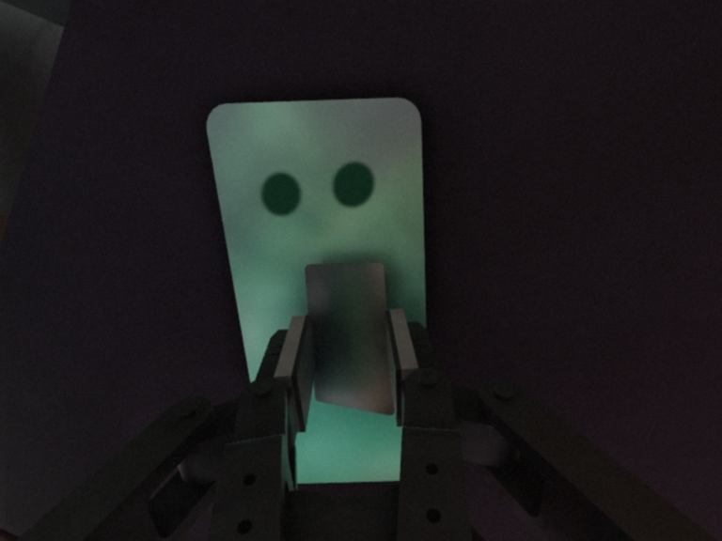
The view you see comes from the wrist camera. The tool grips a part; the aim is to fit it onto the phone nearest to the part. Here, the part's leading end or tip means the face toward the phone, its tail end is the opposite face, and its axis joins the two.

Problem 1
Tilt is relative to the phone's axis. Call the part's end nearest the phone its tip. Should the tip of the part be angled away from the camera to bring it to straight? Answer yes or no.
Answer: no
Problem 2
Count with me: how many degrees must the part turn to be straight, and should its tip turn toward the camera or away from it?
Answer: 13 degrees, toward the camera.
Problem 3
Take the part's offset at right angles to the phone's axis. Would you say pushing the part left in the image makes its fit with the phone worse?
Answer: No
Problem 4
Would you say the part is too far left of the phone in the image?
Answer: No
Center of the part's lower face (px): x=350, y=337
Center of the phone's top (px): x=331, y=317
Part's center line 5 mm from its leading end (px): x=350, y=340
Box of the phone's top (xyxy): [201, 85, 432, 483]
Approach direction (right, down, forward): [0.06, -0.28, 0.96]
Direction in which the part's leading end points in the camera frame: [0.01, -0.05, 1.00]
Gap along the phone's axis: 15.7 mm
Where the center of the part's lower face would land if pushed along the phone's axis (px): x=353, y=321
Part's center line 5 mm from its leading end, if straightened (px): x=349, y=343
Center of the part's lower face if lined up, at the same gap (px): x=326, y=333
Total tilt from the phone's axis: 13°
